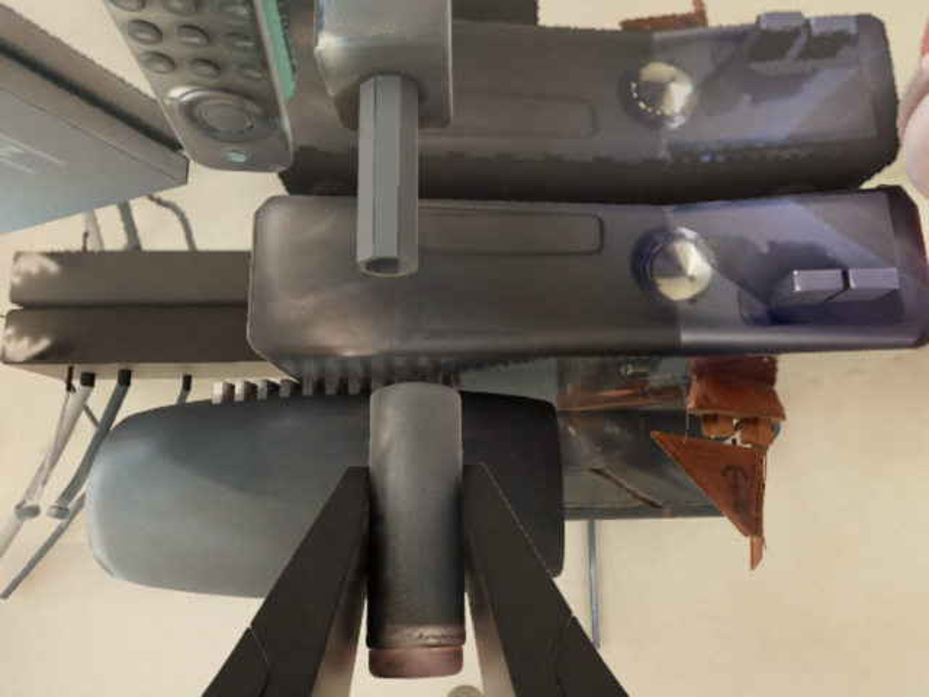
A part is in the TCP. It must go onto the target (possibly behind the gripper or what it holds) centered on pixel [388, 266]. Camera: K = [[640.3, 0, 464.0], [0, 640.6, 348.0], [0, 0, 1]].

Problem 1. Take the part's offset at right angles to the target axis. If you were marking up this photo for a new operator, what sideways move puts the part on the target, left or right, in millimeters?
Left, 6 mm
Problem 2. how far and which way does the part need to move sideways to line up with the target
6 mm left
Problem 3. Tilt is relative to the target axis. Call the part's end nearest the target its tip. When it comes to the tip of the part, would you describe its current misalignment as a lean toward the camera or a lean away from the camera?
Away
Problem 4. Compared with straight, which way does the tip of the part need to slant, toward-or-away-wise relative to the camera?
Toward the camera
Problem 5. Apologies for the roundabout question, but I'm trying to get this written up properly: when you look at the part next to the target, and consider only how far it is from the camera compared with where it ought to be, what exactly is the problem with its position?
It's too close to the camera
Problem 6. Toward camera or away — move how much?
3 mm away from the camera.
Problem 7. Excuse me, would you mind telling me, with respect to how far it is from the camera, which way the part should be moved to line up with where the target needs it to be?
Farther from the camera
